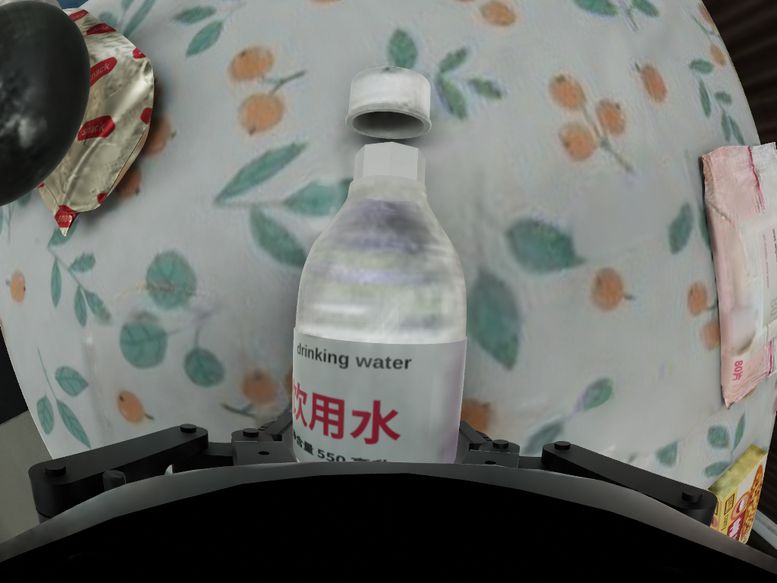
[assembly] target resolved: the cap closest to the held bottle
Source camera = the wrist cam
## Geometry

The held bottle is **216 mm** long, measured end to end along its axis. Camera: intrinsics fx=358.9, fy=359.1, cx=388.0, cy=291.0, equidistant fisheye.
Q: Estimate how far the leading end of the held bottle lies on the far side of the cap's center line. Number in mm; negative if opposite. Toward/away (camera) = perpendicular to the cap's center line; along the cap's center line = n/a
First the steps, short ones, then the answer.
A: Leading end at [390, 155], cap at [388, 125]
Gap along the axis ≈ 11.8 mm
Pushed straight in, it lands at [392, 126]
Its miss has a component of 0.8 px away from the camera
Scale that way ≈ 0.94 px/mm
Offset = 0.8 / 0.94 = 0.9 mm
Final answer: 0.9
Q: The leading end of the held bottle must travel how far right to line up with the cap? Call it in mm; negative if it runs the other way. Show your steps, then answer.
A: Leading end at [390, 155], cap at [388, 125]
Gap along the axis ≈ 11.8 mm
Pushed straight in, it lands at [392, 126]
Its miss has a component of 4.3 px right
Scale that way ≈ 2.71 px/mm
Offset = 4.3 / 2.71 = 1.6 mm
Final answer: -1.6
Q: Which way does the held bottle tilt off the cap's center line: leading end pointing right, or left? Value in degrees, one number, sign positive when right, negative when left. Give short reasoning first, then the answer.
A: Leading end at [390, 155]
50 mm back along its center line: [382, 293]
If it were straight, that would be at [382, 292]
The difference has a component of 0.7 px right
At about 2.84 px/mm, that's 0.7 / 2.84 = 0.2 mm
Its tail end leans asin(0.2 / 50) = 0° that way
Final answer: 0
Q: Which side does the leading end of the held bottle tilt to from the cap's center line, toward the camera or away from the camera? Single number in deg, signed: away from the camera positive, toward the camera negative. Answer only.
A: 6
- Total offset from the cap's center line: 1.8 mm
